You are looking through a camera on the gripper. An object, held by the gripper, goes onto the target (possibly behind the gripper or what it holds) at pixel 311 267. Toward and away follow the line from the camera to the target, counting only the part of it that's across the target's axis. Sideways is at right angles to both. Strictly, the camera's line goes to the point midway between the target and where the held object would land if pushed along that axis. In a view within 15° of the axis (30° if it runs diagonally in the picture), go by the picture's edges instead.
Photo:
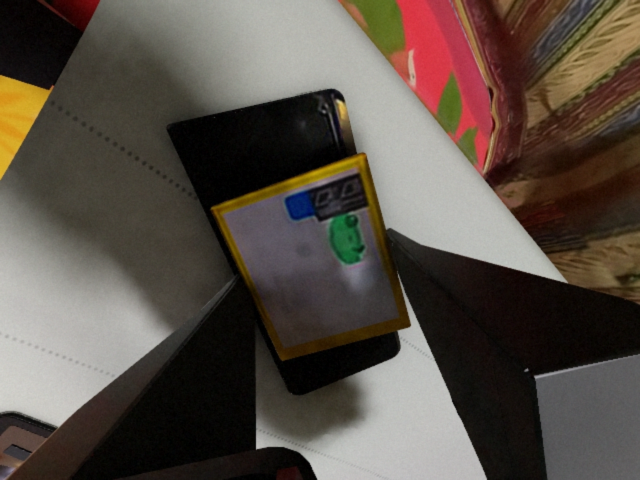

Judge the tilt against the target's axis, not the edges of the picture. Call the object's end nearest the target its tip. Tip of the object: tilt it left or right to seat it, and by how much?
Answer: Left by 12.6°

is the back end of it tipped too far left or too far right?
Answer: left

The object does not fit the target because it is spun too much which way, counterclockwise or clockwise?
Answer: counterclockwise

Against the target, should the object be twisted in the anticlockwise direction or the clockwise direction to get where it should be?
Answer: clockwise

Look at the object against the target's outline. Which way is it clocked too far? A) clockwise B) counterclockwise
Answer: B

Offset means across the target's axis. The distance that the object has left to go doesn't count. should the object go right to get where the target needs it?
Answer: no

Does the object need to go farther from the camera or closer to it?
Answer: Farther from the camera, by 5 mm.
